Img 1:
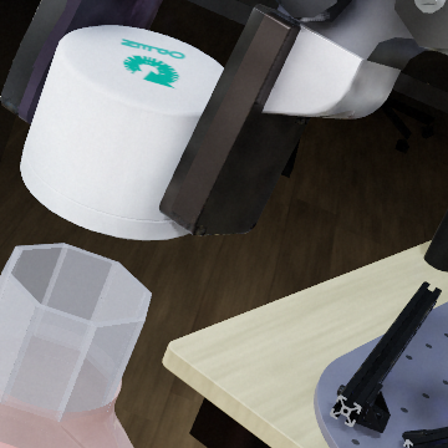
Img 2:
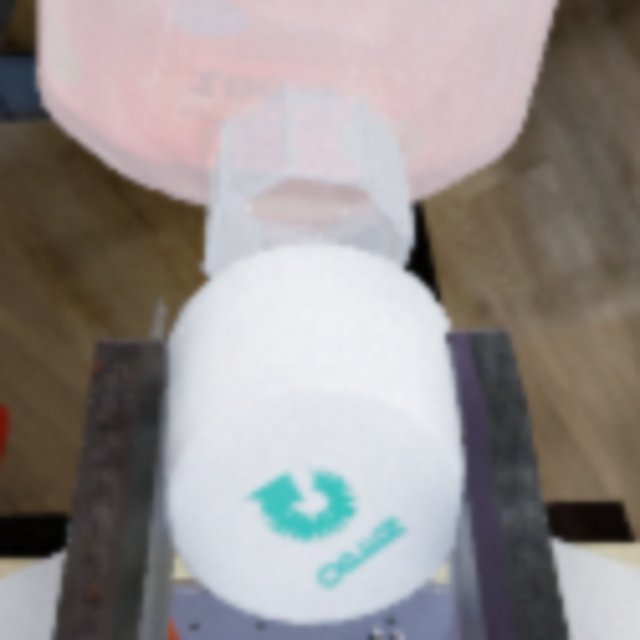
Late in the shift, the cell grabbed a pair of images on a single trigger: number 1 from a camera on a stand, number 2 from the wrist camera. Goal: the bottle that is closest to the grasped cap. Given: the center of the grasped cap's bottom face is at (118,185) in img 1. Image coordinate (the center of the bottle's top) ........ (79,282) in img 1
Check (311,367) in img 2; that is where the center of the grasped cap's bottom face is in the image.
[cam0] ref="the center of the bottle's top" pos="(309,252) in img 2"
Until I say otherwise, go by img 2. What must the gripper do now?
Tilt the grasped cap's rear end 9° to the far side, pivoting on its leading end. Then guide it straight on.
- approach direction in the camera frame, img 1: [-0.41, 0.85, 0.33]
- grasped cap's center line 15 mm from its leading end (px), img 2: (314,455)
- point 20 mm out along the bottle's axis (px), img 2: (313,364)
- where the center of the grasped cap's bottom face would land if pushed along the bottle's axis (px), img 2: (307,252)
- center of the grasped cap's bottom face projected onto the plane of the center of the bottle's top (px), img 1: (80,283)
